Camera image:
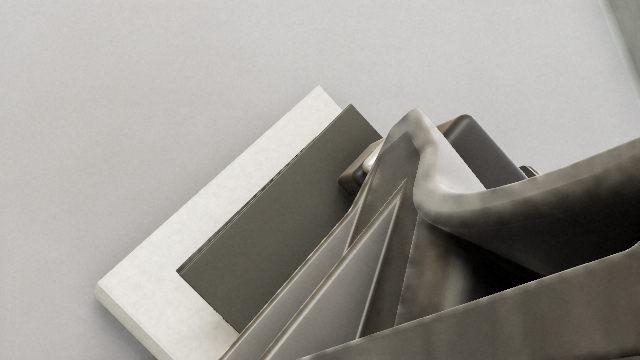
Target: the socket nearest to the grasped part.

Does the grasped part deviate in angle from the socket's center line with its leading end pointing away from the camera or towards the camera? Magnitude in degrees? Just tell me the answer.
8° away
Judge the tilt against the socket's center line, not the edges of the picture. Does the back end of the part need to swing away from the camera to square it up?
Yes
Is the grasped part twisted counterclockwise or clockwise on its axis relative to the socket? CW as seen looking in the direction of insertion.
counterclockwise
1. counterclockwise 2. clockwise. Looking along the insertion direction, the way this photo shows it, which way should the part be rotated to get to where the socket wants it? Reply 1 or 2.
2
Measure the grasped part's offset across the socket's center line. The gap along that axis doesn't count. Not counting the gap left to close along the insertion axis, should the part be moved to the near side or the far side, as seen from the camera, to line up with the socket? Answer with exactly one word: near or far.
far
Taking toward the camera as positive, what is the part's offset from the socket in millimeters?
5.7 mm
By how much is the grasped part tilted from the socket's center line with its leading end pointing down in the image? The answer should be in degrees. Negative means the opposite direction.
-6
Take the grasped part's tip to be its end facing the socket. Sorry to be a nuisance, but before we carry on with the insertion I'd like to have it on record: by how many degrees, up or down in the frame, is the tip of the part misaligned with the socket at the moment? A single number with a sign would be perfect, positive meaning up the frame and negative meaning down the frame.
+6°
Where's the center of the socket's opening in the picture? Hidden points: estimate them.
(313, 260)
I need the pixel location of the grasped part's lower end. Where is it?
(340, 256)
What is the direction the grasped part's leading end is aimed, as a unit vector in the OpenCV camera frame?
[-0.29, 0.13, 0.95]
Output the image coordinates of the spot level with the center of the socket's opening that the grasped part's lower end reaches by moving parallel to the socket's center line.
(300, 270)
